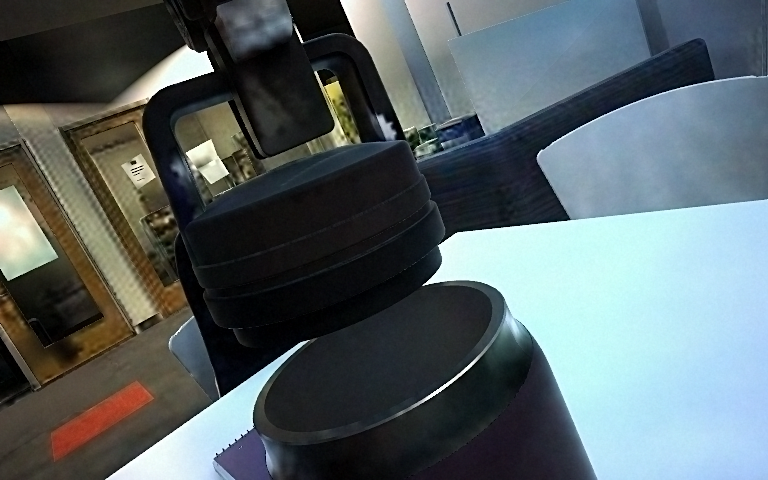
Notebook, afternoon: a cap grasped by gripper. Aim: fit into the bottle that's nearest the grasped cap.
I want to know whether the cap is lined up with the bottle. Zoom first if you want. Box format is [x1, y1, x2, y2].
[160, 70, 570, 480]
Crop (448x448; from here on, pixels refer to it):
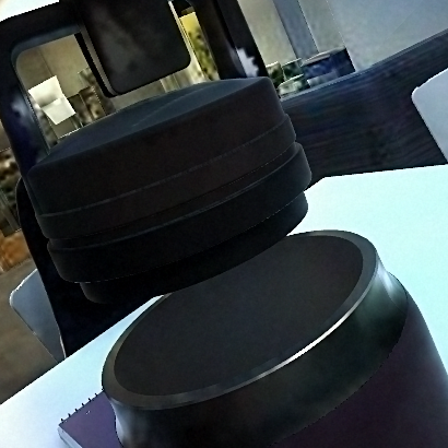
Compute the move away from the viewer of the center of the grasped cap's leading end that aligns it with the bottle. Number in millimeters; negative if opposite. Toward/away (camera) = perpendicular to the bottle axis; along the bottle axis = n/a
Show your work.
Bottom at [196, 242], bottle at [236, 303]
Gap along the axis ≈ 13.3 mm
Pushed straight in, it lands at [215, 280]
Its miss has a component of 29.9 px away from the viewer
Scale that way ≈ 1.28 px/mm
Offset = 29.9 / 1.28 = 23.4 mm
Answer: -23.4
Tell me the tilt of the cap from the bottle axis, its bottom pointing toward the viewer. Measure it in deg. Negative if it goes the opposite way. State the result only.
0
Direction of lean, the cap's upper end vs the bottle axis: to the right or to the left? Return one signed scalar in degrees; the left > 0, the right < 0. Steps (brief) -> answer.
Bottom at [196, 242]
30 mm back along its center line: [158, 147]
If it were straight, that would be at [150, 150]
The difference has a component of 8.2 px to the right
At about 3.54 px/mm, that's 8.2 / 3.54 = 2.3 mm
Its upper end leans asin(2.3 / 30) = 4° that way, so its bottom points to the left
Answer: -4
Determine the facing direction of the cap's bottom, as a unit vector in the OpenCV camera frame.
[0.34, 0.92, 0.21]
